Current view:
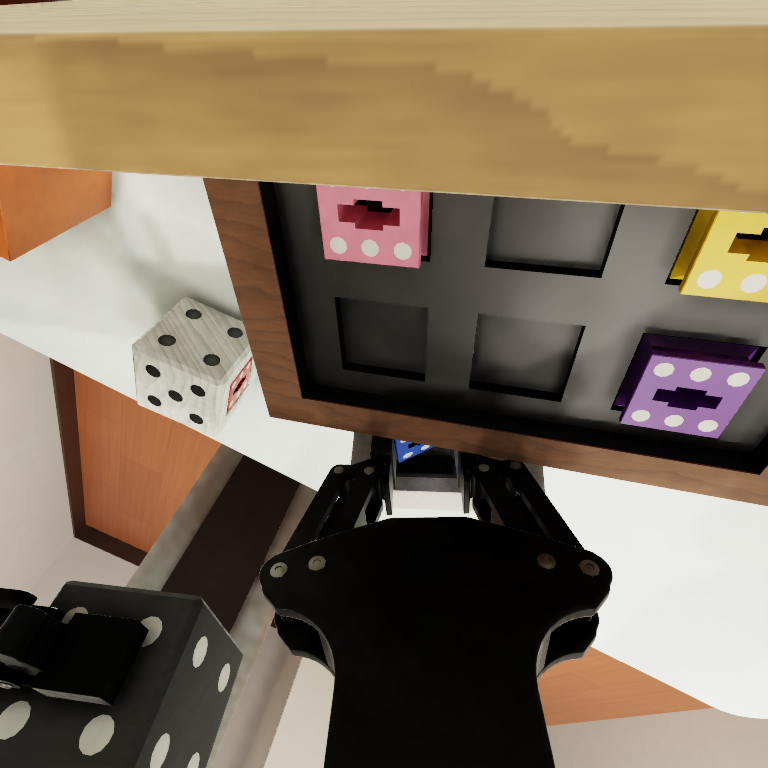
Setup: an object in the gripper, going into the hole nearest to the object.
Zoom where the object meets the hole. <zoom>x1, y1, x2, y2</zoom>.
<zoom>370, 380, 500, 510</zoom>
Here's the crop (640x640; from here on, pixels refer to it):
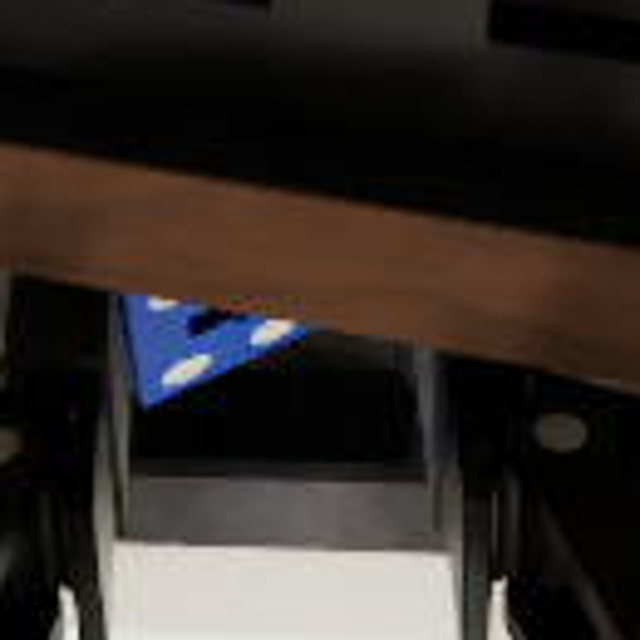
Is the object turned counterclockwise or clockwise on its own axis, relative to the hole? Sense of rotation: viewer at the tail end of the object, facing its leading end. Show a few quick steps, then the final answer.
Across its leading end, its midline runs from x=113, y=362 to x=381, y=238
Matched to the hole, that would run from x=100, y=294 to x=399, y=305
So it's rolled about 29° counterclockwise
So: counterclockwise
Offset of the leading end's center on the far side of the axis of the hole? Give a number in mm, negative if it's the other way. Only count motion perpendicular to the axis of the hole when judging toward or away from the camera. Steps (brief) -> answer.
Leading end at x=248, y=299, hole at x=251, y=384
Gap along the axis ≈ 3.5 mm
Pushed straight in, it lands at x=252, y=313
Its miss has a component of 69.5 px farther from the camera
Scale that way ≈ 10.9 px/mm
Offset = 69.5 / 10.9 = 6.4 mm
So: +6.4
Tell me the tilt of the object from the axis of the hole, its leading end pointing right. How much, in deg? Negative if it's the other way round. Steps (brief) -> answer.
Leading end at x=248, y=299
10 mm back along its center line: x=245, y=252
If it were straight, that would be at x=238, y=258
The difference has a component of 8.7 px right
At about 12.03 px/mm, that's 8.7 / 12.03 = 0.7 mm
Its tail end leans asin(0.7 / 10) = 4° that way, so its leading end points left
So: -4
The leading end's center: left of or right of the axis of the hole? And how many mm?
right, 1.7 mm
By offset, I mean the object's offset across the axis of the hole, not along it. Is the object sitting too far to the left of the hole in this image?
No
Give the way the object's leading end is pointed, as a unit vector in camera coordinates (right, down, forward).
[0.09, 0.50, 0.86]
